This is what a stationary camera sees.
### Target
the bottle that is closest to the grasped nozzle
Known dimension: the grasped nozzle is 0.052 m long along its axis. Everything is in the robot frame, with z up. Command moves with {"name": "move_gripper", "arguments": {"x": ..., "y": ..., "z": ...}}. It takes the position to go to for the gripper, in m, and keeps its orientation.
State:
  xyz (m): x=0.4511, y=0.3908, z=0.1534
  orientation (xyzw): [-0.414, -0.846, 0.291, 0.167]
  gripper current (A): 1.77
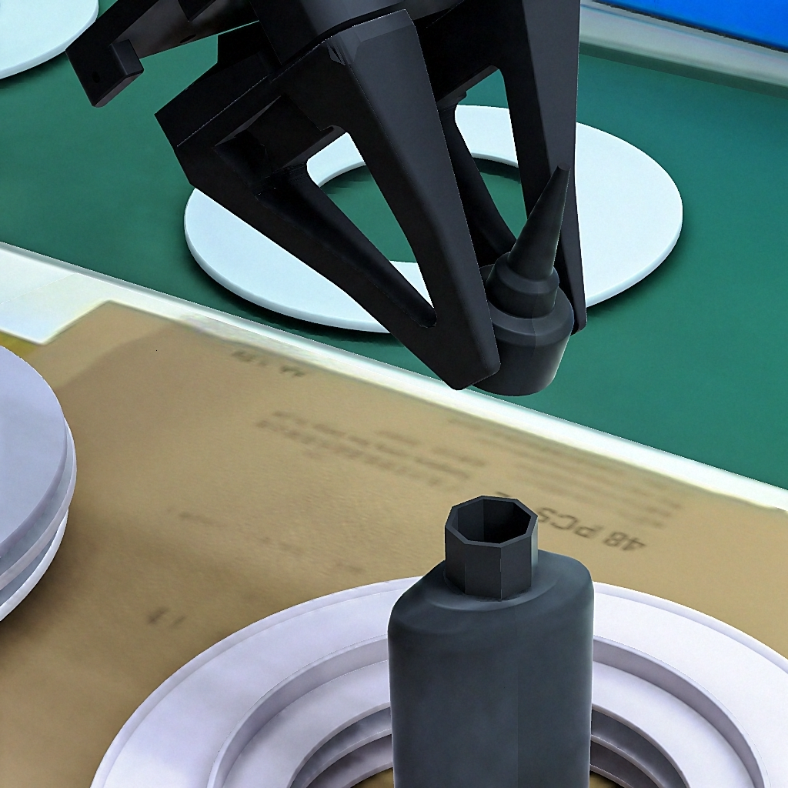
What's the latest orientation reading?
[-0.414, -0.846, 0.291, 0.167]
